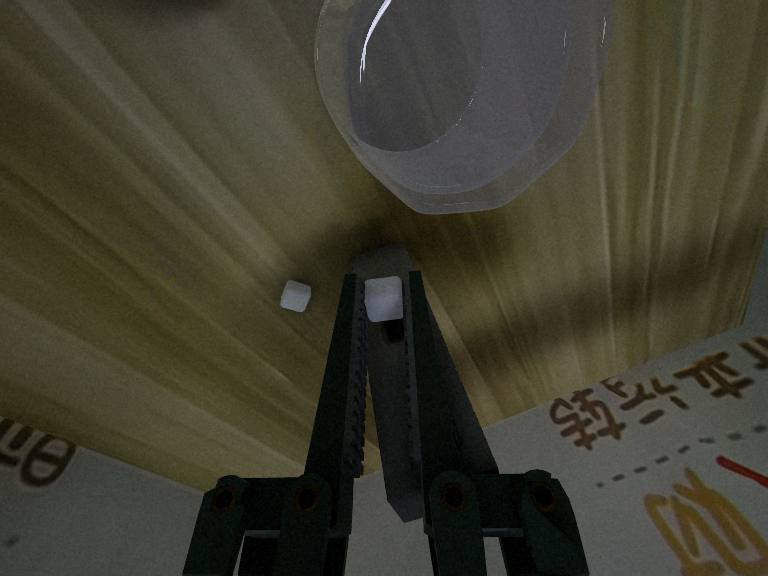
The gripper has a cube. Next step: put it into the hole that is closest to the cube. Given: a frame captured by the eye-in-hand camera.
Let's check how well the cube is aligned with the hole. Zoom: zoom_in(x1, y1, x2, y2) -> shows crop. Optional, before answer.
zoom_in(340, 260, 470, 390)
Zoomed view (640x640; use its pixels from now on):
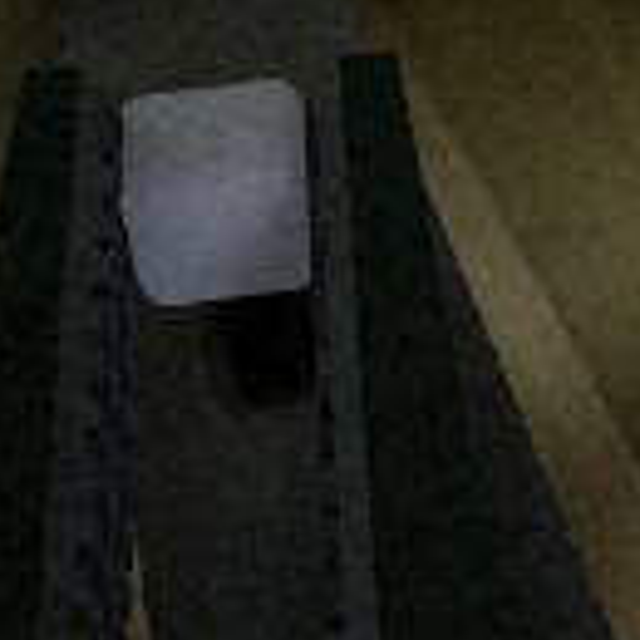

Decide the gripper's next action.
Tilt the cube's tail end 7° left and 7° away from the camera, pivoting on its leading end. Turn it 5° counterclockwise, as seen from its tail end. Move the cube 4.9 mm right. Then slide it straight in.

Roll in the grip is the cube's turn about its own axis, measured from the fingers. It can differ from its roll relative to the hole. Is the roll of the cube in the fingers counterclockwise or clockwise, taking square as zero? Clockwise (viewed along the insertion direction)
Counterclockwise

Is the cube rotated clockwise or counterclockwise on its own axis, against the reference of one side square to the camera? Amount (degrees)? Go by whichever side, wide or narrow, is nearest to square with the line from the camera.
Clockwise, 2°
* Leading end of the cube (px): (230, 253)
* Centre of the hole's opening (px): (311, 324)
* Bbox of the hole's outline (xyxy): [213, 251, 416, 400]
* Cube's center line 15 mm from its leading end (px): (210, 137)
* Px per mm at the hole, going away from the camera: 7.6
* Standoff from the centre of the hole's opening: 12.6 mm
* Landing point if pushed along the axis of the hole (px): (264, 347)
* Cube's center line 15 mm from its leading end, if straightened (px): (184, 129)
